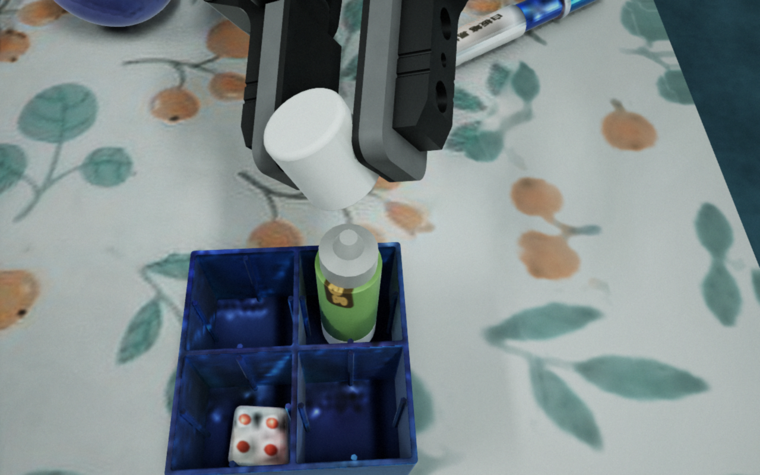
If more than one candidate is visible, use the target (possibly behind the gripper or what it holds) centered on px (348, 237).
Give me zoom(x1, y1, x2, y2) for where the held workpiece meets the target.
zoom(260, 80, 440, 260)
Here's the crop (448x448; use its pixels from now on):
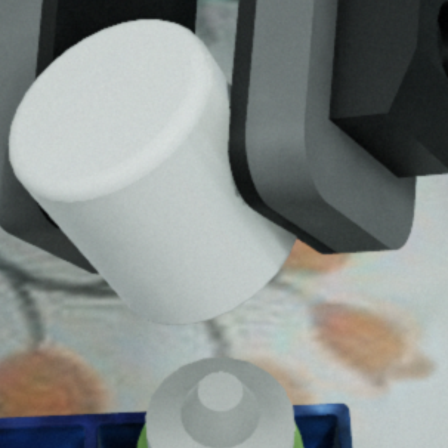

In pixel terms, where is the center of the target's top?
(220, 391)

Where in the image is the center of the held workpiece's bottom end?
(208, 240)

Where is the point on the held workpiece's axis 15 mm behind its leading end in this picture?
(123, 127)

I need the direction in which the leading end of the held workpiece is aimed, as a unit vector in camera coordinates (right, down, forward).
[0.40, 0.52, 0.76]

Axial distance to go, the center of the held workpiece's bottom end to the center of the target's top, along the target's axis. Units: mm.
21 mm

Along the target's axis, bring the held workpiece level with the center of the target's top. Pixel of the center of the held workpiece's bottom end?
(209, 363)

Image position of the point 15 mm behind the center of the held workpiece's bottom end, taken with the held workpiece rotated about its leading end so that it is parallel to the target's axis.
(206, 131)

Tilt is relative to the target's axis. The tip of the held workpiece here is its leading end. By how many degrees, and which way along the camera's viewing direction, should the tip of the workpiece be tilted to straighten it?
7° away from the camera

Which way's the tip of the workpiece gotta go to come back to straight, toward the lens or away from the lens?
Away

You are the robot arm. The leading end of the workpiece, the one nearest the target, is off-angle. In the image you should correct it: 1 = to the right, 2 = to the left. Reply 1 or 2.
2

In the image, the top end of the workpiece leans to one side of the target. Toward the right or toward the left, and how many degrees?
Toward the left, 26°

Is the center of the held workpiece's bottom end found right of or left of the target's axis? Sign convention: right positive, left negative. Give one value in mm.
-1

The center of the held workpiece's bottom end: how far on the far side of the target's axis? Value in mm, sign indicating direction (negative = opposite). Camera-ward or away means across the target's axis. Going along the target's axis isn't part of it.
3

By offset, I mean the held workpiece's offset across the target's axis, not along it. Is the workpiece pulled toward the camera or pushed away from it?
pushed
